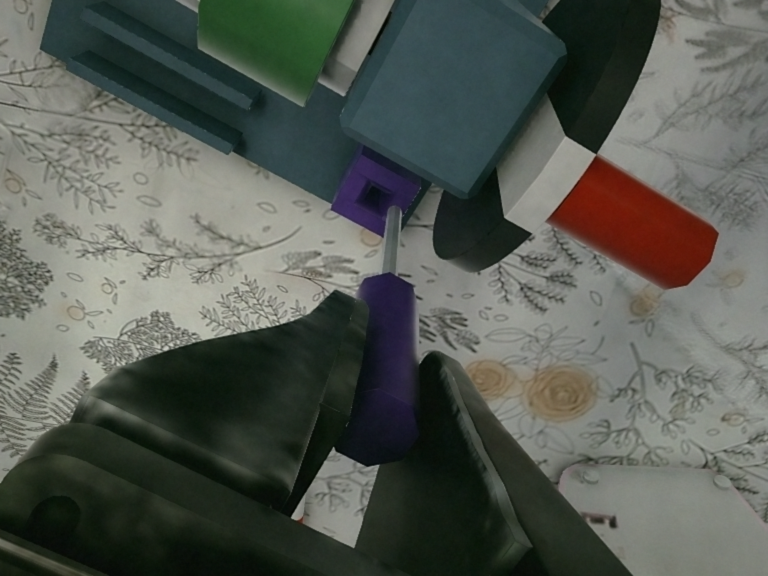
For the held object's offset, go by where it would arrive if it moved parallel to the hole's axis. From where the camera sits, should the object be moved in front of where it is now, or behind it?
in front
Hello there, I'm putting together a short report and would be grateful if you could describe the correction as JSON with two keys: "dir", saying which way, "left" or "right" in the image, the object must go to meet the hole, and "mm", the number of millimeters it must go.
{"dir": "left", "mm": 8}
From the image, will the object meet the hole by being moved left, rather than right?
Yes
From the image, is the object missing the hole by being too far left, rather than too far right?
No
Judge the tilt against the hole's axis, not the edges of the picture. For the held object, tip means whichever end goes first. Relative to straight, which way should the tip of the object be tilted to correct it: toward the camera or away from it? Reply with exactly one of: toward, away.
toward
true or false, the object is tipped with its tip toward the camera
false
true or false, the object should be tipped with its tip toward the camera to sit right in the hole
true
